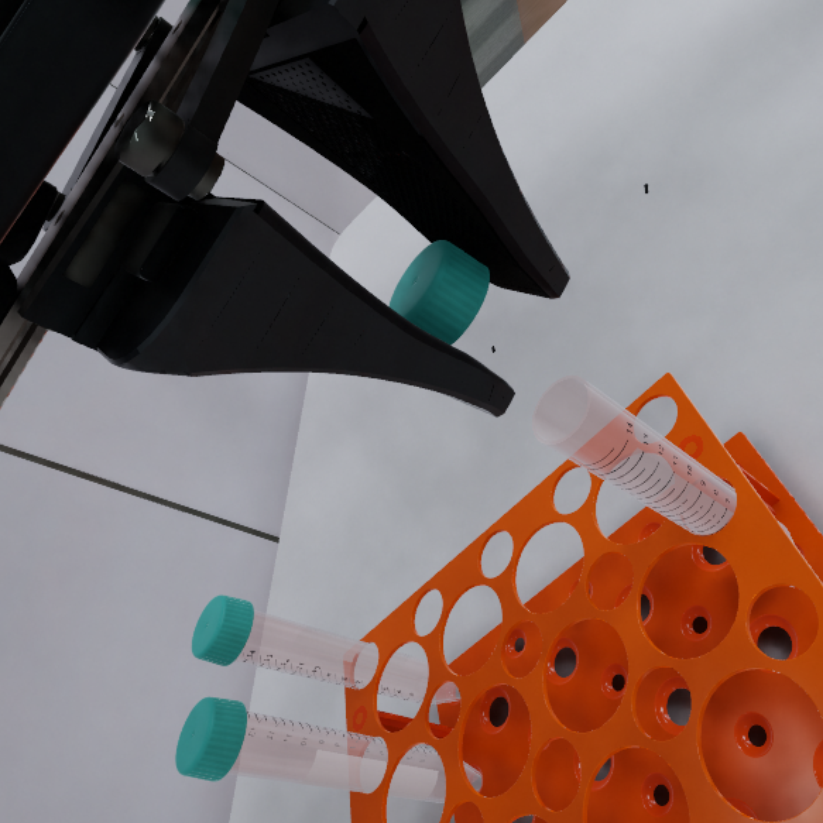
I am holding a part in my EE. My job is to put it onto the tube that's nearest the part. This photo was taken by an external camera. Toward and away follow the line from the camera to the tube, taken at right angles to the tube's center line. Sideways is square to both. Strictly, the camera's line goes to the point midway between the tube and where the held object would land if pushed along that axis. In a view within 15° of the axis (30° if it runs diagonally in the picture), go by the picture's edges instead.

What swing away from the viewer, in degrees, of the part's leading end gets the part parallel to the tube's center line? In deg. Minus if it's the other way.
5
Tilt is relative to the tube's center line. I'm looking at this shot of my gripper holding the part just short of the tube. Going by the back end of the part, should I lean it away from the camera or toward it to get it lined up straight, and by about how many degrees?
Toward the camera, 5°
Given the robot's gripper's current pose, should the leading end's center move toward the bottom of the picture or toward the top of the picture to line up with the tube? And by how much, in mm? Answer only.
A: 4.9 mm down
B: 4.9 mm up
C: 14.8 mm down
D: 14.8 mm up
A
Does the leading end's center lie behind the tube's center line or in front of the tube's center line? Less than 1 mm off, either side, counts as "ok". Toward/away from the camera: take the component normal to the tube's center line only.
Behind
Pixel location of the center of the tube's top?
[560, 409]
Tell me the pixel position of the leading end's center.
[456, 308]
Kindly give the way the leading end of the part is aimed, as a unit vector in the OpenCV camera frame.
[0.74, 0.46, 0.49]
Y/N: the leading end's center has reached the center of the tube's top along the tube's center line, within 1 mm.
No
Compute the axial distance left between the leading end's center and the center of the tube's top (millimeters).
29.6 mm
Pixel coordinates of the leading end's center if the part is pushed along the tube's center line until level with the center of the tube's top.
[550, 375]
